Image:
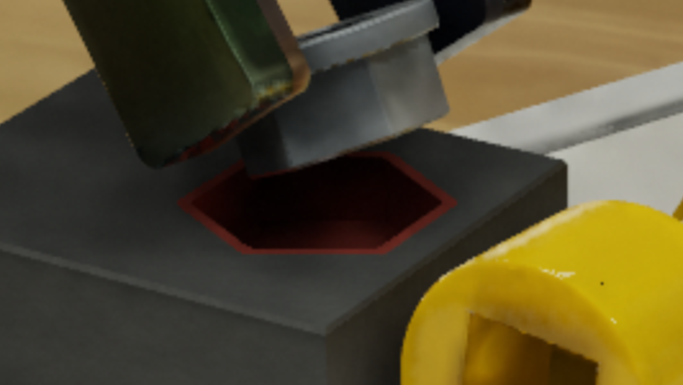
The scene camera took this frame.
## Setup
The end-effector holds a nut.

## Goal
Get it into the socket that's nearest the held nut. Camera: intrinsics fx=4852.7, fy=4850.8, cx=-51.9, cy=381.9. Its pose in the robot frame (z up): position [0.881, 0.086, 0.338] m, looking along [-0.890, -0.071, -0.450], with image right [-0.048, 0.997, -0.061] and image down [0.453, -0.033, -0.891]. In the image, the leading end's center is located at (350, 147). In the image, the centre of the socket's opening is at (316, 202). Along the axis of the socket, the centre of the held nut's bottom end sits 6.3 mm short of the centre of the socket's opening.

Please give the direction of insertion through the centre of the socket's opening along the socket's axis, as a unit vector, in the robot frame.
[0.00, 0.00, -1.00]
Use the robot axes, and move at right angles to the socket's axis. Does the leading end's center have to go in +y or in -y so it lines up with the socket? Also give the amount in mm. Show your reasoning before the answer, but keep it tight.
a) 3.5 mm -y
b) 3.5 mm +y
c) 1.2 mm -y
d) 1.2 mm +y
Move right ≈ -3.5 mm, along [0.01, 1.00, 0.00]
Move away from the camera ≈ 0.9 mm, along [-1.00, 0.01, 0.00]
y: -3.5 × 1.0 + 0.9 × 0.01 = -3.5 mm
Answer: a
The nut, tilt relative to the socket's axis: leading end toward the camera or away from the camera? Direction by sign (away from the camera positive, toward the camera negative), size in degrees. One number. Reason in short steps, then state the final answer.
If it were straight, the nut would be seen about 66° from end-on
It's seen about 87° from end-on
Its tail end leans 87 - 66 = 21° away from the camera, so its leading end points toward the camera
Answer: -21
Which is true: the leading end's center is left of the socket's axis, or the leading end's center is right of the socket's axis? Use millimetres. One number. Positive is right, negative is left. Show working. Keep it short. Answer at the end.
Leading end at (350, 147), socket at (316, 202)
Gap along the axis ≈ 6.3 mm
Pushed straight in, it lands at (351, 205)
Its miss has a component of 35.6 px right
Scale that way ≈ 10.03 px/mm
Offset = 35.6 / 10.03 = 3.5 mm
Answer: 3.5
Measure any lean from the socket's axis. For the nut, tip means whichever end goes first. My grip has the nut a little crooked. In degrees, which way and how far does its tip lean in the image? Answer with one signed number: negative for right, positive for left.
-17°
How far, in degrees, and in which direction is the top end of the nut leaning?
17° to the left
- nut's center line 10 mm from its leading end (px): (318, 51)
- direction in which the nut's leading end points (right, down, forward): [0.32, 0.94, 0.07]
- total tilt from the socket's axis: 27°
